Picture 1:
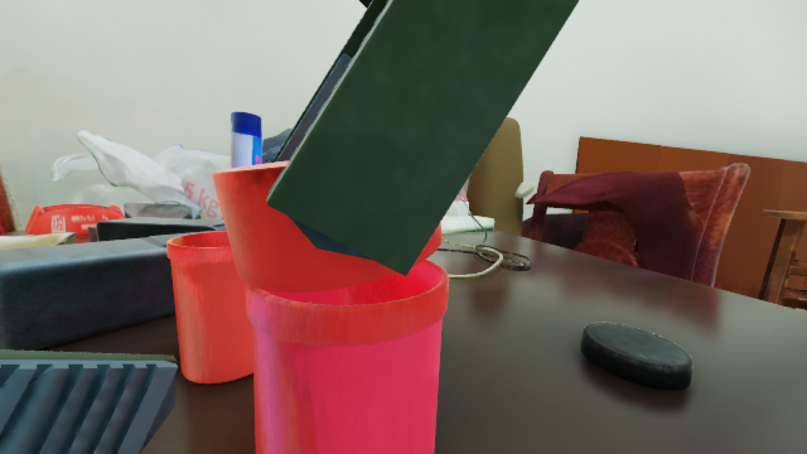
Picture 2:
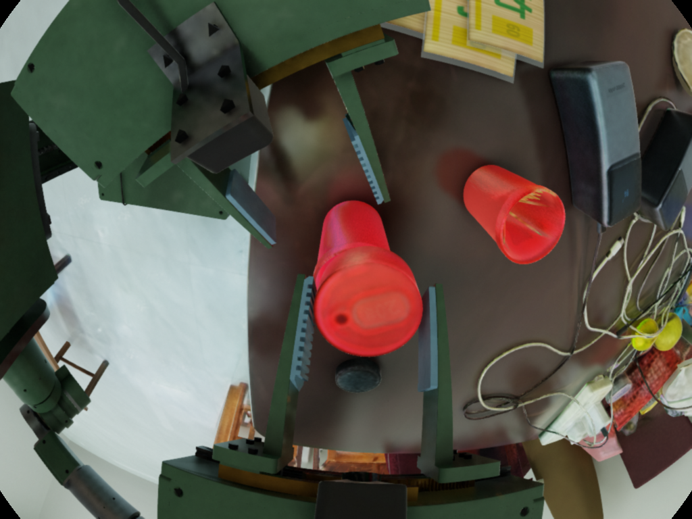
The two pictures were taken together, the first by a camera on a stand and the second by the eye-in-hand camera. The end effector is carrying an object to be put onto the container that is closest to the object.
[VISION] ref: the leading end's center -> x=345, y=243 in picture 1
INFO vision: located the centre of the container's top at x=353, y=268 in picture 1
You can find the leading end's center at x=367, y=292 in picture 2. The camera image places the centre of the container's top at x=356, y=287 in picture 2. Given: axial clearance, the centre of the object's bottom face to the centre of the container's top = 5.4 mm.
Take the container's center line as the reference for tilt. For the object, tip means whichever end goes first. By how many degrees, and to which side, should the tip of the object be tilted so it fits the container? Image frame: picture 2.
3° to the left
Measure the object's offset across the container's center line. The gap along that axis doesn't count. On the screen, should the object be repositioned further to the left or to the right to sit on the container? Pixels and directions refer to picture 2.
It should be repositioned further to the left.
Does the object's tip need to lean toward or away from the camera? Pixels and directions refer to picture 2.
It needs to lean toward the camera.
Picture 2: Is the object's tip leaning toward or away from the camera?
It's leaning away from the camera.
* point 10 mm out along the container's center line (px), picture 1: x=354, y=229
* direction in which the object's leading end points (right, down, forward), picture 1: [0.10, 0.95, 0.28]
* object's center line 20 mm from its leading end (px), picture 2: x=368, y=311
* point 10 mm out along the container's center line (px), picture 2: x=356, y=298
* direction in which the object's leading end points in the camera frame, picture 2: [0.06, -0.33, 0.94]
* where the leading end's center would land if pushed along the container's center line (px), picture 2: x=367, y=286
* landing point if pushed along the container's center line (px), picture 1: x=345, y=263
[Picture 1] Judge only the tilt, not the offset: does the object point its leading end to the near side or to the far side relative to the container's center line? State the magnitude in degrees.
far side, 7°
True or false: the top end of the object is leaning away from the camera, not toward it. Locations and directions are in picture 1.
False
